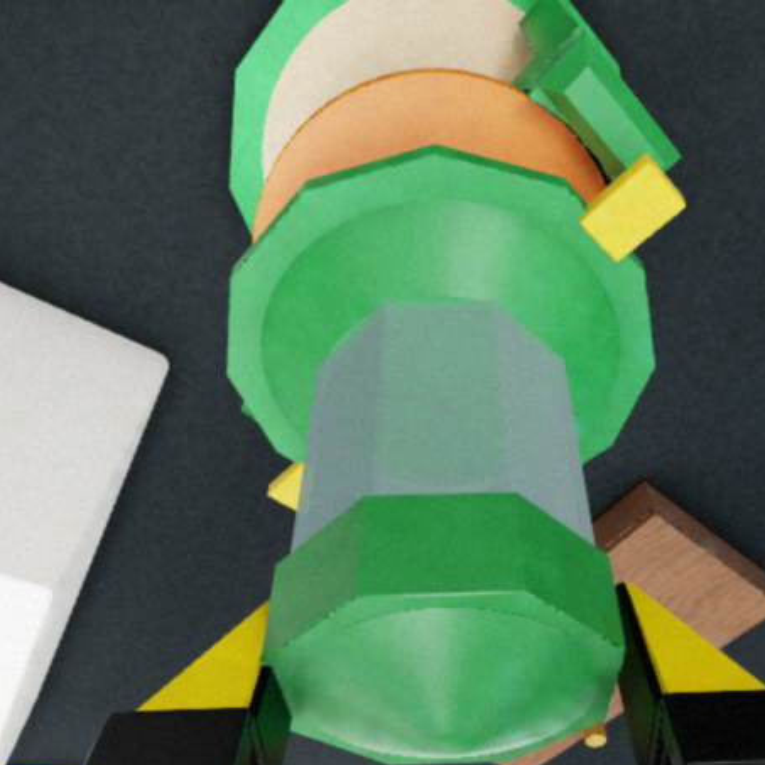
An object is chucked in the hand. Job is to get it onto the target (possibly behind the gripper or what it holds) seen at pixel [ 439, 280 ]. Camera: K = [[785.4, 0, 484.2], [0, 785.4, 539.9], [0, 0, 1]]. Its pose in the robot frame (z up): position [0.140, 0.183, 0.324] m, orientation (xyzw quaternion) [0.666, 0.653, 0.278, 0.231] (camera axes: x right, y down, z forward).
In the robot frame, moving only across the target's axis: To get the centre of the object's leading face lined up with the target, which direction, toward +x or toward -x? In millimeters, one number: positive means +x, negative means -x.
-1.3

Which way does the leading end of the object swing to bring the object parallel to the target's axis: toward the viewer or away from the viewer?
Away

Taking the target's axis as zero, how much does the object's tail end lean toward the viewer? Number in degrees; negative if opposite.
-8

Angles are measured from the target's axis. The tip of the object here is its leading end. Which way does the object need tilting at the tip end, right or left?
Left

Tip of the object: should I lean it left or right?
Left.

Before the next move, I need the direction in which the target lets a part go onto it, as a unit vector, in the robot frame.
[0.00, 0.00, -1.00]

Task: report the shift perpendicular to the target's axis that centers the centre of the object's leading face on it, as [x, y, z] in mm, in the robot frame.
[-1.3, 0.4, 0.0]

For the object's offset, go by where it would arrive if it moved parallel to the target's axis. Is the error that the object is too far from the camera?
Yes

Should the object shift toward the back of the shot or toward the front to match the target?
Toward the front

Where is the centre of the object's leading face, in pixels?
(442, 359)

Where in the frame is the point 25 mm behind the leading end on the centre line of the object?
(443, 424)

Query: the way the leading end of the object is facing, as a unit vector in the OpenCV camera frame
[-0.04, -0.77, 0.63]

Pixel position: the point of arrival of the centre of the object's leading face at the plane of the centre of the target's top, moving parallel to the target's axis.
(438, 284)

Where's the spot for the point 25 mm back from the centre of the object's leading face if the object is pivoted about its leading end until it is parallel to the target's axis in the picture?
(445, 411)
